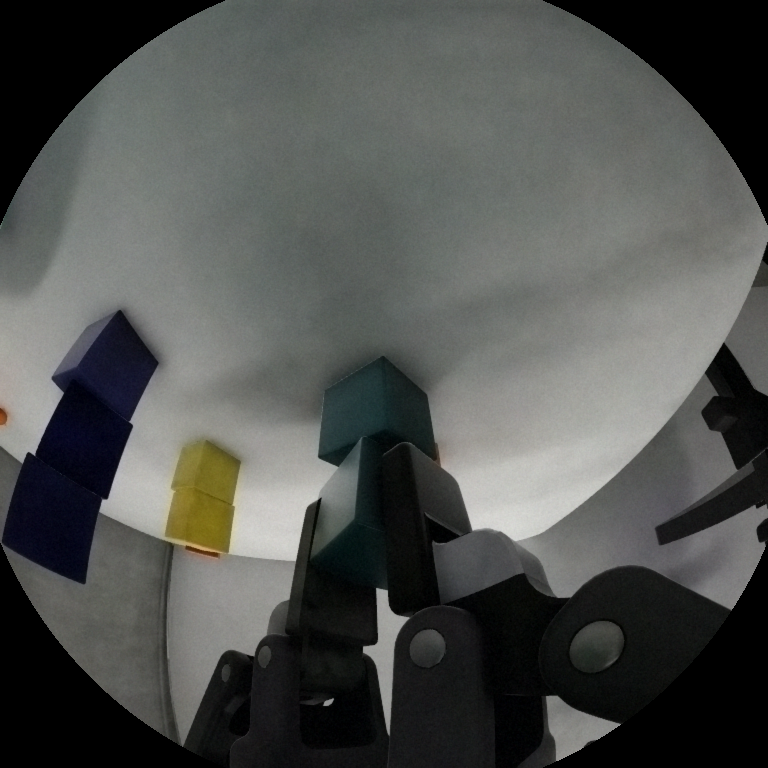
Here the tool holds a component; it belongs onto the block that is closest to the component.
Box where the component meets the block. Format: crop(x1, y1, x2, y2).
crop(250, 370, 490, 610)
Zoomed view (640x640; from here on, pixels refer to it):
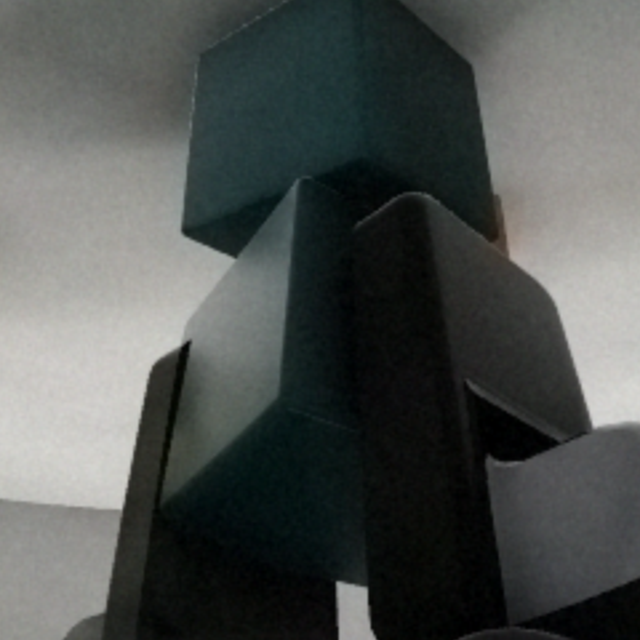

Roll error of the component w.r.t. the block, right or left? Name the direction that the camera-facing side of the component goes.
Left

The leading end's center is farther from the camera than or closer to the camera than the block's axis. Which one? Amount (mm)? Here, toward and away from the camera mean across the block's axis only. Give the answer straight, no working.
0.0 mm

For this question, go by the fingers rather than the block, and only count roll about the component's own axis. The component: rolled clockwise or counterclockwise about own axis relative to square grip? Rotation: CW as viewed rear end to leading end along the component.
Counterclockwise

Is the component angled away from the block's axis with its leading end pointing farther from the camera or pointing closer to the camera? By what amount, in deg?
23 degrees farther

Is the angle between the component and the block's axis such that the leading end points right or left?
Right
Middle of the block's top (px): (343, 242)
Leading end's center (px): (345, 303)
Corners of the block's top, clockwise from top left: (175, 236), (366, 155), (504, 241), (328, 300)
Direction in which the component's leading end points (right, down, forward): [-0.01, -0.45, 0.89]
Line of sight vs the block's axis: 65 degrees
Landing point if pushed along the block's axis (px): (343, 242)
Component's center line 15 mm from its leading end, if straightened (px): (351, 443)
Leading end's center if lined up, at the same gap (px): (345, 303)
